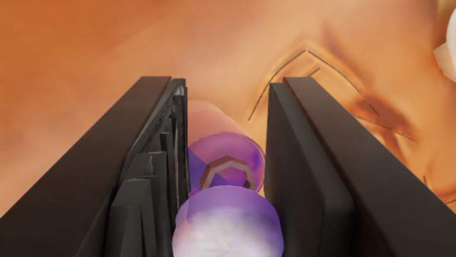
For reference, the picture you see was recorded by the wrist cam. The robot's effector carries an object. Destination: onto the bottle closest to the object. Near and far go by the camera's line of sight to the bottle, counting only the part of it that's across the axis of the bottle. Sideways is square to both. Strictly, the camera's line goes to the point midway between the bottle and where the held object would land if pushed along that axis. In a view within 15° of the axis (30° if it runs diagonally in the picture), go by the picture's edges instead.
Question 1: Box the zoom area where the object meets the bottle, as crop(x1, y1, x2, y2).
crop(100, 67, 290, 257)
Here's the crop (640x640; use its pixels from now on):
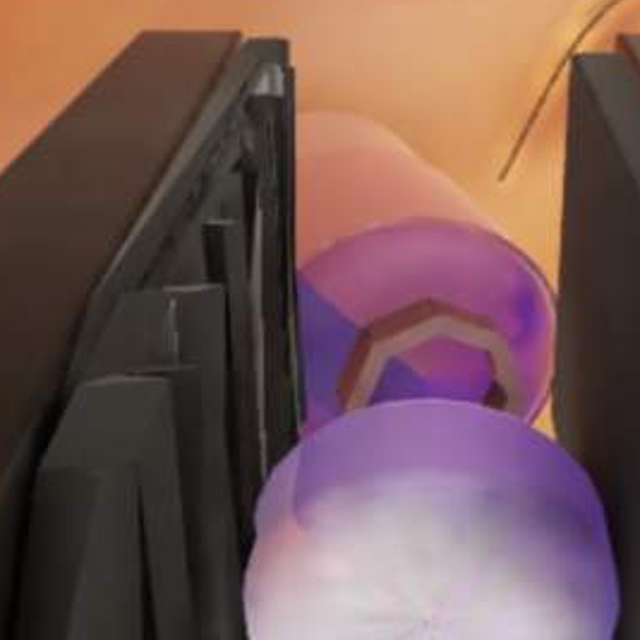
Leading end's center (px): (430, 522)
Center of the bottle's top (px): (438, 403)
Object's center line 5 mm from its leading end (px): (430, 589)
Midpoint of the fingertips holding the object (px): (427, 243)
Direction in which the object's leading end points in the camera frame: [-0.01, -0.39, 0.92]
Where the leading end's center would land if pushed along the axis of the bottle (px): (347, 348)
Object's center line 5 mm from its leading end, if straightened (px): (455, 576)

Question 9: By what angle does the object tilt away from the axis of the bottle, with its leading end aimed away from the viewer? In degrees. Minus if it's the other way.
-0.8

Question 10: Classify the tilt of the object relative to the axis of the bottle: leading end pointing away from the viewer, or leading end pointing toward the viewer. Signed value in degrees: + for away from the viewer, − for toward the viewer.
-0.8

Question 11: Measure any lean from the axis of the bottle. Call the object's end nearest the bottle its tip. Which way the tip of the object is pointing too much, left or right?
It points too much to the right.

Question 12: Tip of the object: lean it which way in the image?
Left

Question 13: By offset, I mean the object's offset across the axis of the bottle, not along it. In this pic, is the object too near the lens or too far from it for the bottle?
Too near

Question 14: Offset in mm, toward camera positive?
7.3 mm
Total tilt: 15.2°
